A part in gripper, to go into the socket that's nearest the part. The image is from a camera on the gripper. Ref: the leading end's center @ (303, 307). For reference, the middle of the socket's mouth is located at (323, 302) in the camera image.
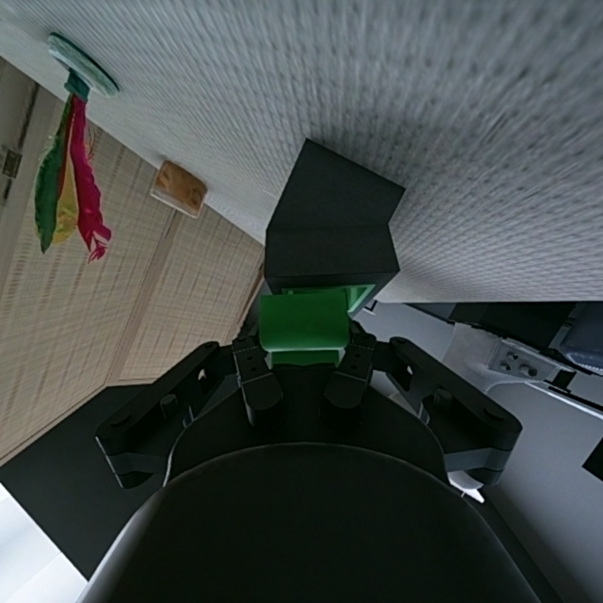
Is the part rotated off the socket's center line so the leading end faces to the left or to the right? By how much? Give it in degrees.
1 deg right
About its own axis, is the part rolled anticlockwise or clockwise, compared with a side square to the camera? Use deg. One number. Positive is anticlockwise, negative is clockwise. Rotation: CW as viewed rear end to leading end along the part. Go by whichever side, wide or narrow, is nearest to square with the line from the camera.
1
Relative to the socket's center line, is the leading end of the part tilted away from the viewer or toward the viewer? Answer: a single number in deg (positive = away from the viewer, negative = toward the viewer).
1
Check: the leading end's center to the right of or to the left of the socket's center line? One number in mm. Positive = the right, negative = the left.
-19
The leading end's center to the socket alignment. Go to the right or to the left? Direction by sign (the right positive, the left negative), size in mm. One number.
19
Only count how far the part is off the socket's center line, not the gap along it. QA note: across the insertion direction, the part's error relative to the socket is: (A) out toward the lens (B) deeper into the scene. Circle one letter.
A
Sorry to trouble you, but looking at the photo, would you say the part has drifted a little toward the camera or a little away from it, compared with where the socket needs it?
toward
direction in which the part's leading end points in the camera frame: [-0.02, -0.94, 0.35]
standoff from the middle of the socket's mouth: 8 mm
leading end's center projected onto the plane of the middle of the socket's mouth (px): (302, 298)
